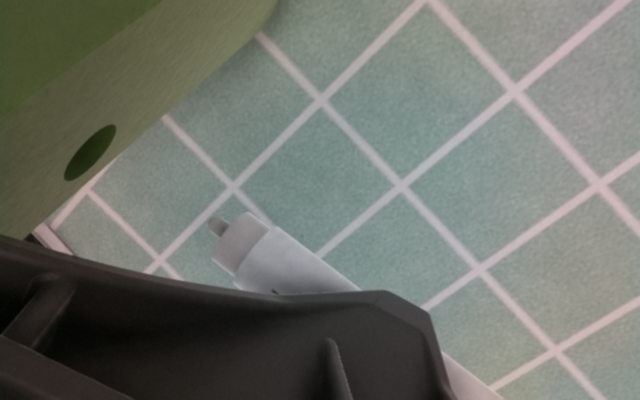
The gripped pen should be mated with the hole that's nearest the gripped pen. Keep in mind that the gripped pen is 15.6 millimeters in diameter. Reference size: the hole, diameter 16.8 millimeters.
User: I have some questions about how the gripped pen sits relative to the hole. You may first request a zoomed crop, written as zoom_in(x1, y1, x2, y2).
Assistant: zoom_in(0, 10, 370, 380)
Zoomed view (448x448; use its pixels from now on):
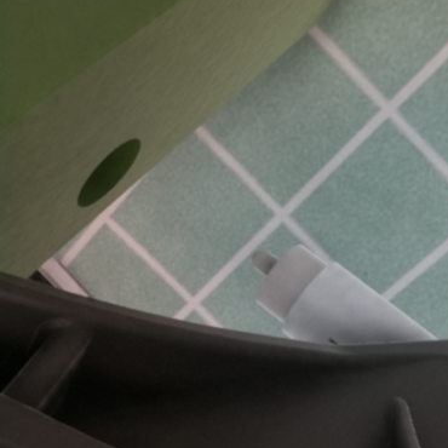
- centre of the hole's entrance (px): [109, 173]
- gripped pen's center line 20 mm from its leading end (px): [339, 319]
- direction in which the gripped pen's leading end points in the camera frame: [-0.79, -0.58, 0.17]
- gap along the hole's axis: 0.0311 m
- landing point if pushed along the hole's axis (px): [120, 146]
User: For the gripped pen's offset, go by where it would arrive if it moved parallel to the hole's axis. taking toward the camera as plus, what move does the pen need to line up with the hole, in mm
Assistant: -5.9 mm
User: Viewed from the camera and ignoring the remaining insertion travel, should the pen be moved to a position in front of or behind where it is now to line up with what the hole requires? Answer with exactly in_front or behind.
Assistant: behind
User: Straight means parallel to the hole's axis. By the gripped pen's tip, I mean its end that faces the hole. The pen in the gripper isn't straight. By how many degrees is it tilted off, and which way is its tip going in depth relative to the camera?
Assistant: 11°, tip away from the camera
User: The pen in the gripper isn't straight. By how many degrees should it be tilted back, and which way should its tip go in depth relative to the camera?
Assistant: 11°, tip toward the camera
